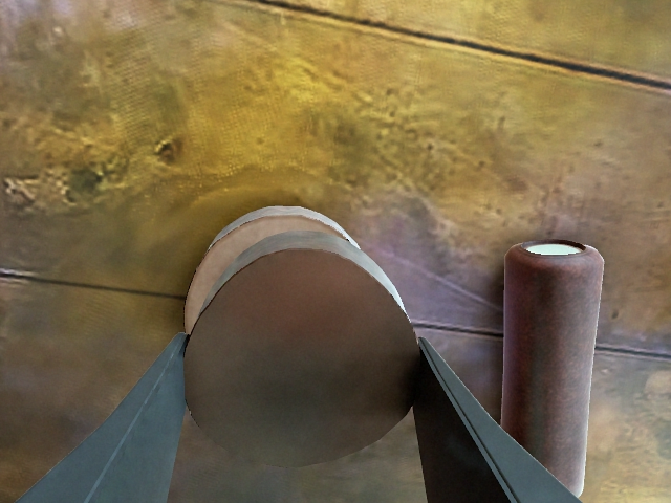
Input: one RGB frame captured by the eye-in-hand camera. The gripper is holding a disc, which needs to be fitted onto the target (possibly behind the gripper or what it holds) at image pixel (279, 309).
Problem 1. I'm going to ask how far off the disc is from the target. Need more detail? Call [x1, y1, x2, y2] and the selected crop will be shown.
[150, 140, 510, 500]
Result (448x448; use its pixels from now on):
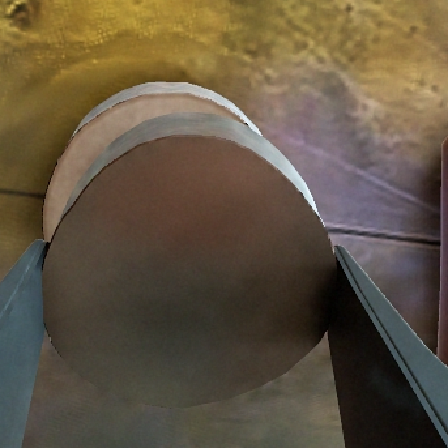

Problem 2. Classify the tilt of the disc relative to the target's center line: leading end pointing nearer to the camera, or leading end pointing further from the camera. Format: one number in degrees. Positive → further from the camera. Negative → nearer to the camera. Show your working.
If it were straight, the disc would be seen about 26° from end-on
It's seen about 30° from end-on
Its tail end leans 30 - 26 = 4° further from the camera, so its leading end points nearer to the camera
=> -4

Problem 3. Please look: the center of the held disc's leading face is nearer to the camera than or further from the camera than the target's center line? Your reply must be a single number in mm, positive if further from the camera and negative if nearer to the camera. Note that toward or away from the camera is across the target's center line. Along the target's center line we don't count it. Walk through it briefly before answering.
Leading end at (188, 242), target at (161, 211)
Gap along the axis ≈ 21.5 mm
Pushed straight on, it lands at (186, 207)
Its miss has a component of 3.4 px nearer to the camera
Scale that way ≈ 3.32 px/mm
Offset = 3.4 / 3.32 = 1.0 mm
=> -1.0

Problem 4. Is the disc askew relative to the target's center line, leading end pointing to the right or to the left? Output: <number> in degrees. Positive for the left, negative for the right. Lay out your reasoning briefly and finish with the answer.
Leading end at (188, 242)
10 mm back along its center line: (188, 264)
If it were straight, that would be at (189, 262)
The difference has a component of 0.9 px to the left
At about 4.42 px/mm, that's 0.9 / 4.42 = 0.2 mm
Its tail end leans asin(0.2 / 10) = 1° that way, so its leading end points to the right
=> -1

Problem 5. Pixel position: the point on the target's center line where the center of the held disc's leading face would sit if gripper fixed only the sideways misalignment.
(159, 246)
